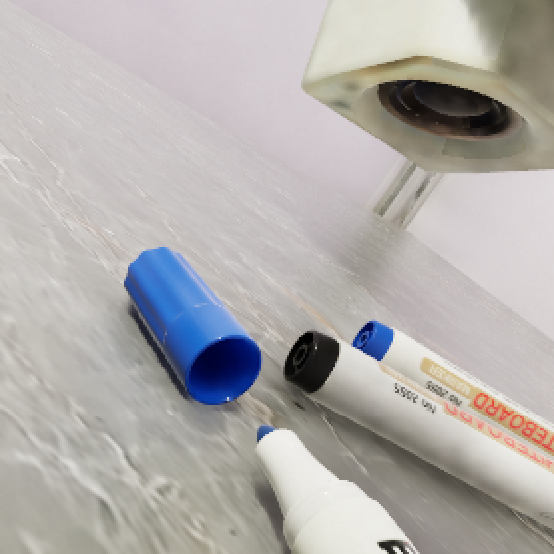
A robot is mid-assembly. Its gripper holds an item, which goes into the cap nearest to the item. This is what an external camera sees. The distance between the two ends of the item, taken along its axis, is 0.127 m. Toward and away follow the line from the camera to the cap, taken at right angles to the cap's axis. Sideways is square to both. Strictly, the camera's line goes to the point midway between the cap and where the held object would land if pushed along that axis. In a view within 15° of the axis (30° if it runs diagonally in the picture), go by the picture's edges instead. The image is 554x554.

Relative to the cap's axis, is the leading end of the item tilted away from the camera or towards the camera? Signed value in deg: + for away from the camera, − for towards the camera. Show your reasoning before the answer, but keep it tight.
If it were straight, the item would be seen about 47° from end-on
It's seen about 47° from end-on
Its tail end leans 47 - 47 = 0°
Final answer: 0
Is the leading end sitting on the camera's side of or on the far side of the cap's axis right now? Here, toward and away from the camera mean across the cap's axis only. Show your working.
Leading end at x=261, y=427, cap at x=224, y=370
Gap along the axis ≈ 16.9 mm
Pushed straight in, it lands at x=217, y=367
Its miss has a component of 7.5 px towards the camera
Scale that way ≈ 4.42 px/mm
Offset = 7.5 / 4.42 = 1.7 mm
Final answer: Camera's side
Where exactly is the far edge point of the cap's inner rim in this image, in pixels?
x=240, y=392
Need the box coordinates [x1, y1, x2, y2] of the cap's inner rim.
[190, 339, 257, 401]
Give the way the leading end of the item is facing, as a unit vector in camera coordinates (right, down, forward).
[-0.35, -0.52, 0.78]
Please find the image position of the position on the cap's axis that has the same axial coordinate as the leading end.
x=269, y=431
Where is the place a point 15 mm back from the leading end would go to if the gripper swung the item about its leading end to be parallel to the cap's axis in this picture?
x=308, y=493
